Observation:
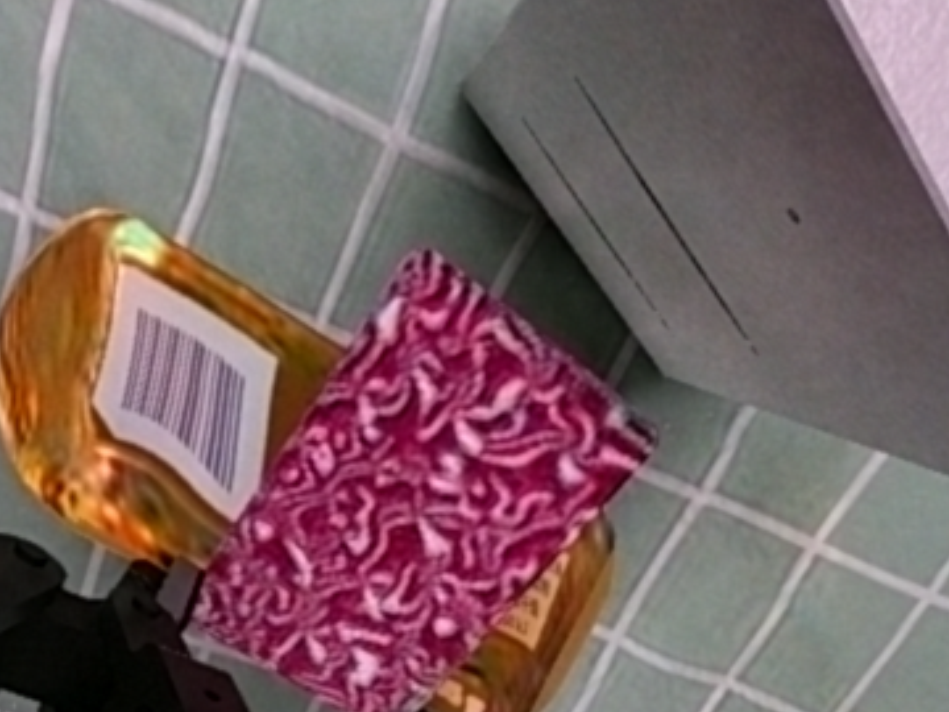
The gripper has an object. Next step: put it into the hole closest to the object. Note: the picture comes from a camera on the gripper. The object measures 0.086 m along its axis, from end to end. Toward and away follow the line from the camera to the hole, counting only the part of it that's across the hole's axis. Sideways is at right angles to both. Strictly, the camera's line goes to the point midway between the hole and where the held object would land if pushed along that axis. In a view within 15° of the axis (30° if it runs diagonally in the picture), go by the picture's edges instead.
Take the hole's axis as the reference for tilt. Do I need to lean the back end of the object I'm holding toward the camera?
Yes.
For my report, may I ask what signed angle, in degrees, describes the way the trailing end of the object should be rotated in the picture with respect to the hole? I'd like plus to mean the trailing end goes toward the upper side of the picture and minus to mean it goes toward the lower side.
+11°
